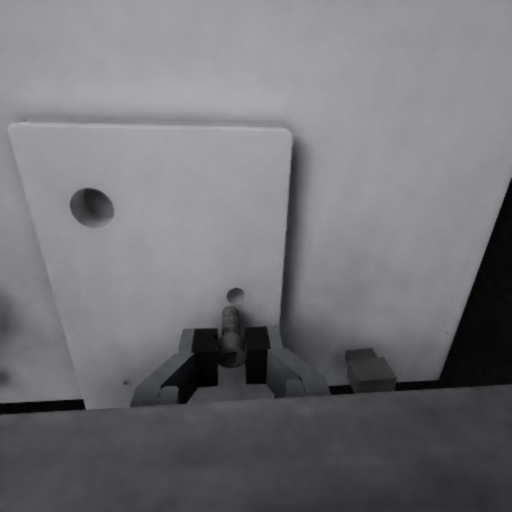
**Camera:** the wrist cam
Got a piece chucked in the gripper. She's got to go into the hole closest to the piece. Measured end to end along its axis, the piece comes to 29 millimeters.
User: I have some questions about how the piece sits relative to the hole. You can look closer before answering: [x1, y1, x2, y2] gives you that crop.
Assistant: [180, 260, 290, 370]
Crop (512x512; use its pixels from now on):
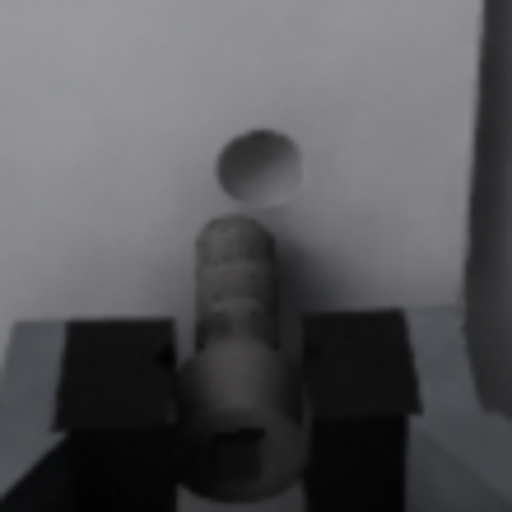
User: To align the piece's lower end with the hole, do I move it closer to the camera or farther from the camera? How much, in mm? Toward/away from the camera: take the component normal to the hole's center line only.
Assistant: 7.6 mm closer
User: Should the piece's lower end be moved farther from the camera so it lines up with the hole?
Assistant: no
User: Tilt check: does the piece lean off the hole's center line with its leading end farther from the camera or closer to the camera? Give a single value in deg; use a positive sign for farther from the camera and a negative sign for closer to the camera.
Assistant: -6
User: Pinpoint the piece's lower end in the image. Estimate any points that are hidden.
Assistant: (235,242)
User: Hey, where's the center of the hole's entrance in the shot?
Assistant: (261,169)
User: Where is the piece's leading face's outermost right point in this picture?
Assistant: (275,240)
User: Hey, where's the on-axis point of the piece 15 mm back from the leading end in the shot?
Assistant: (237,346)
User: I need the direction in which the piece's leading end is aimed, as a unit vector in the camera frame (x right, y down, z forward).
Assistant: [-0.08, -0.52, 0.85]
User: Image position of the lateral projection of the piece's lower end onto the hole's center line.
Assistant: (262,179)
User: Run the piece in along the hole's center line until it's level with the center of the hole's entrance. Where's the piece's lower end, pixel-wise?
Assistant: (235,232)
